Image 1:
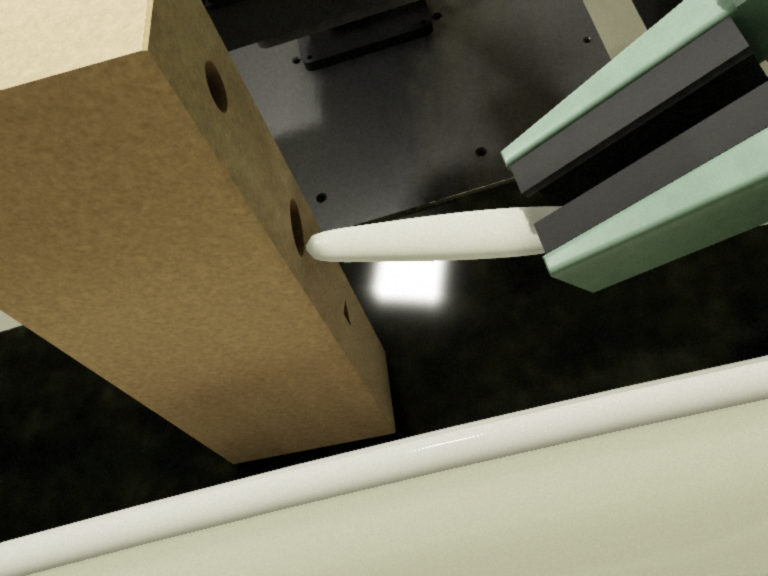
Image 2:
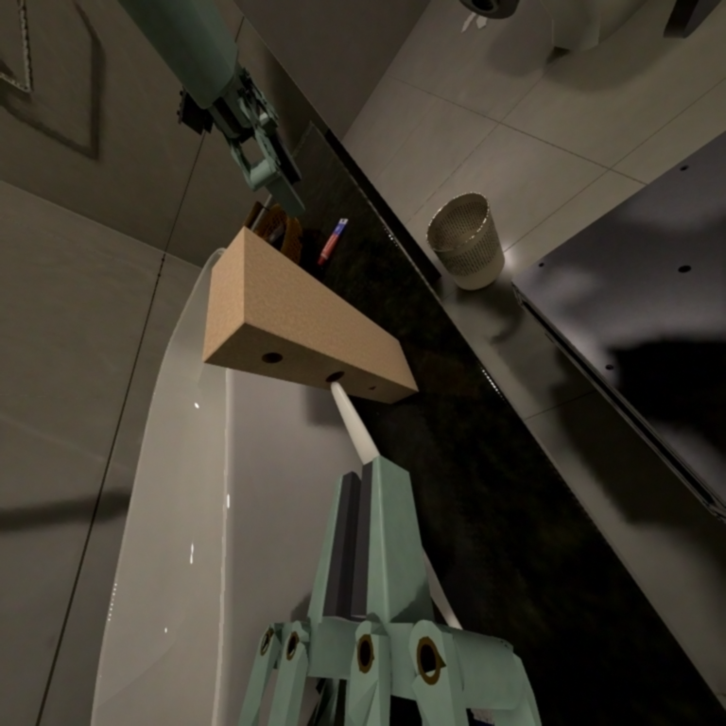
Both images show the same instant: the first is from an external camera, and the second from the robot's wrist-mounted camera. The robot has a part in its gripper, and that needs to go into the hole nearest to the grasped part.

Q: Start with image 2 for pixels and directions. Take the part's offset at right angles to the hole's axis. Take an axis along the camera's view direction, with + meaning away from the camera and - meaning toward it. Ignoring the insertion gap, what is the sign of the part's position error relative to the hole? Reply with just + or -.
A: +
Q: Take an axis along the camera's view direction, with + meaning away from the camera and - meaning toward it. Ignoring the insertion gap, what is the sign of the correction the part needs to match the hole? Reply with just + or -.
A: -
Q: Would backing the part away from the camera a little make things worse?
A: Yes
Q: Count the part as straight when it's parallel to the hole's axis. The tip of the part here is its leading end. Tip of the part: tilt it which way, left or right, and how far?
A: 14.0° to the right
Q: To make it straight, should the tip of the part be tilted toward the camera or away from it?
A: The tip should be tilted 13.1° away from the camera.
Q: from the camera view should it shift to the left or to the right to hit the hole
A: to the right
